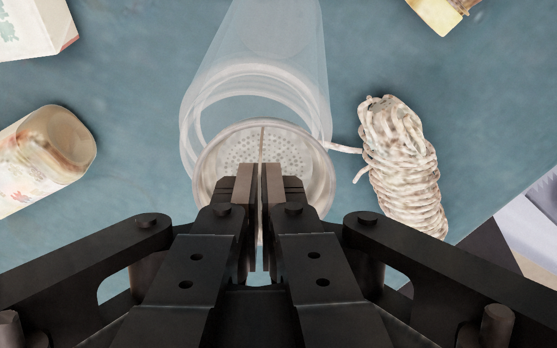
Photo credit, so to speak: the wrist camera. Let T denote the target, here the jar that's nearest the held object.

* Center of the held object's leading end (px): (264, 169)
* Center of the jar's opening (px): (250, 155)
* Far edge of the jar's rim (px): (243, 206)
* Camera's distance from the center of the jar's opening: 18.2 cm
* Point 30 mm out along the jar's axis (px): (241, 202)
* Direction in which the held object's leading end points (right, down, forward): [-0.03, -0.47, 0.88]
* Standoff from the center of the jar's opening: 8 mm
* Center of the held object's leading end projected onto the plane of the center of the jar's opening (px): (265, 157)
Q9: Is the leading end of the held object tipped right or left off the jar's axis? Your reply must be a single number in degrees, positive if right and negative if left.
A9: -4
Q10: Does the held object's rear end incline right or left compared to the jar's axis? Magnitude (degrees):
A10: Right, 4°
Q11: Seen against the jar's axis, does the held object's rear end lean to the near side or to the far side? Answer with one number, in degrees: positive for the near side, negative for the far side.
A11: +8
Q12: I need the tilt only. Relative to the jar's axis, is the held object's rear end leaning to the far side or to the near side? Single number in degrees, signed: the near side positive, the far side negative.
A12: +8
